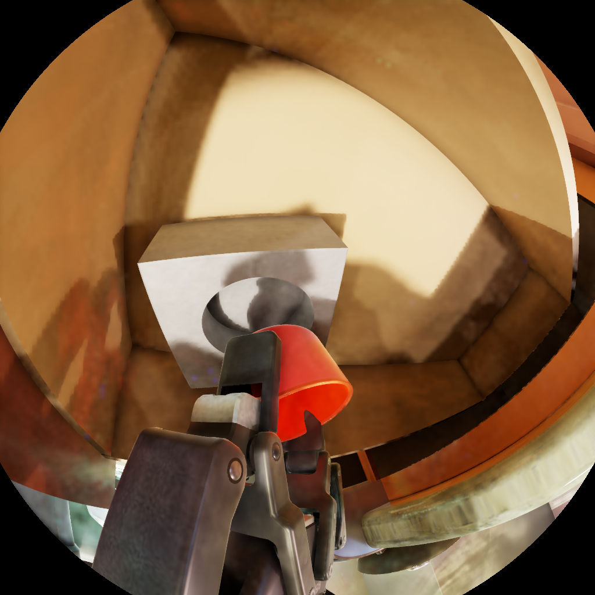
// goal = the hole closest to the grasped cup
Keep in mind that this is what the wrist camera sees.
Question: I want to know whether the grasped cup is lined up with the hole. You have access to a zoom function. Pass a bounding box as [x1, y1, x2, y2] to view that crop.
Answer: [160, 200, 430, 470]
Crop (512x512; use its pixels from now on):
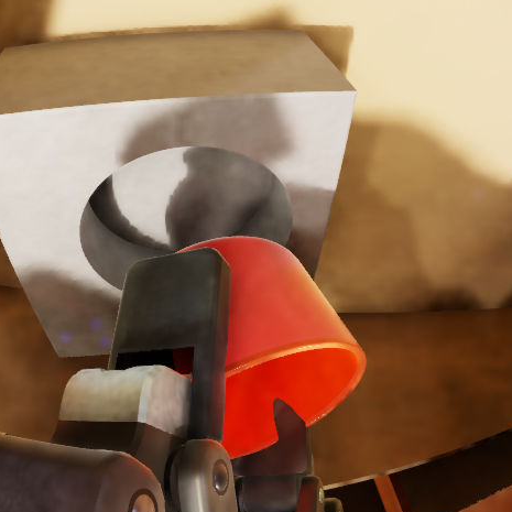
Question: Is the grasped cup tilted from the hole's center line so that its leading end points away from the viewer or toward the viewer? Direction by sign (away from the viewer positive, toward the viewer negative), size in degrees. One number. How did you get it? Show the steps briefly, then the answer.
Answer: Leading end at (210, 301)
30 mm back along its center line: (253, 395)
If it were straight, that would be at (232, 402)
The difference has a component of 1.1 px toward the viewer
At about 1.63 px/mm, that's 1.1 / 1.63 = 0.7 mm
Its tail end leans asin(0.7 / 30) = 1° that way, so its leading end points away from the viewer
Final answer: 1
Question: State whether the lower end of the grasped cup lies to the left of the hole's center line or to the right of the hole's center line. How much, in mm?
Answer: 2.8 mm right
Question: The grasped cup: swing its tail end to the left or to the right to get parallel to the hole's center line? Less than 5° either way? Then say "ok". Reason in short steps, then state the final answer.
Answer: Leading end at (210, 301)
30 mm back along its center line: (253, 395)
If it were straight, that would be at (232, 402)
The difference has a component of 21.7 px to the right
At about 4.38 px/mm, that's 21.7 / 4.38 = 5.0 mm
Its tail end leans asin(5.0 / 30) = 10° that way, so its leading end points to the left
Final answer: left
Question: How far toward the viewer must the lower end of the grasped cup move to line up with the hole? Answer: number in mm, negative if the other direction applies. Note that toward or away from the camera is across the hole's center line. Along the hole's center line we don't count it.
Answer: 15.8
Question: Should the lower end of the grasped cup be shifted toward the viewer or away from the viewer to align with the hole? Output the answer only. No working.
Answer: toward
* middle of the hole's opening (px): (188, 237)
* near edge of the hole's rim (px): (172, 148)
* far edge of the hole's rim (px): (200, 300)
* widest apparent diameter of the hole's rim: 215 px
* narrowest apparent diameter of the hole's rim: 153 px
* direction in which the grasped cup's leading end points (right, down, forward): [-0.39, -0.57, 0.72]
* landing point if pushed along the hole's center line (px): (205, 274)
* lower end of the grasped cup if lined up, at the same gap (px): (192, 265)
